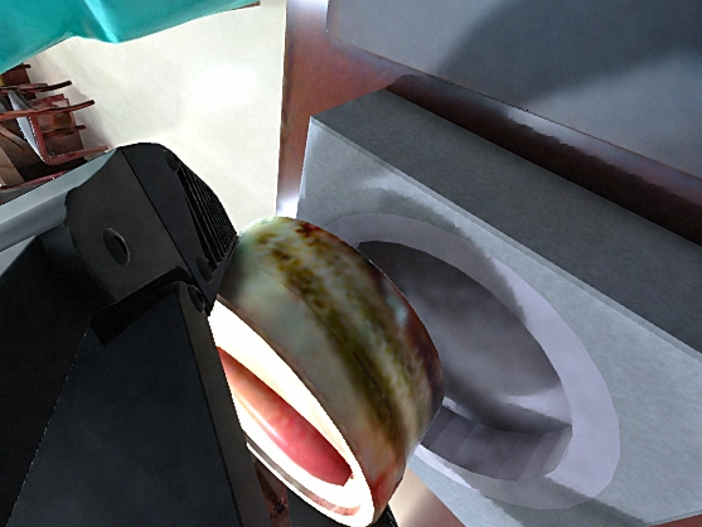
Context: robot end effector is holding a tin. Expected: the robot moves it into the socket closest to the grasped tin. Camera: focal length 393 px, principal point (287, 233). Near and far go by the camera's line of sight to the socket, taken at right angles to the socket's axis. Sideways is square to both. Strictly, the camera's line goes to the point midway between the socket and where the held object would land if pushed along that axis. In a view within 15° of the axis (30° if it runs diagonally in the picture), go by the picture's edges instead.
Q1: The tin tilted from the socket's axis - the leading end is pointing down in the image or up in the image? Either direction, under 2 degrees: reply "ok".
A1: Up
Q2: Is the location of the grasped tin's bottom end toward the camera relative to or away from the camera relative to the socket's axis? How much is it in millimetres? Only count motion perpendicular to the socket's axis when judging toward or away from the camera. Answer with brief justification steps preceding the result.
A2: Leading end at (324, 324), socket at (415, 360)
Gap along the axis ≈ 12.2 mm
Pushed straight in, it lands at (350, 303)
Its miss has a component of 9.6 px away from the camera
Scale that way ≈ 1.81 px/mm
Offset = 9.6 / 1.81 = 5.3 mm
Answer: Away, 5.3 mm
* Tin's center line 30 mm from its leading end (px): (254, 394)
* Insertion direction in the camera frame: [0.74, -0.43, 0.52]
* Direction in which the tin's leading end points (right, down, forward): [0.67, -0.50, 0.55]
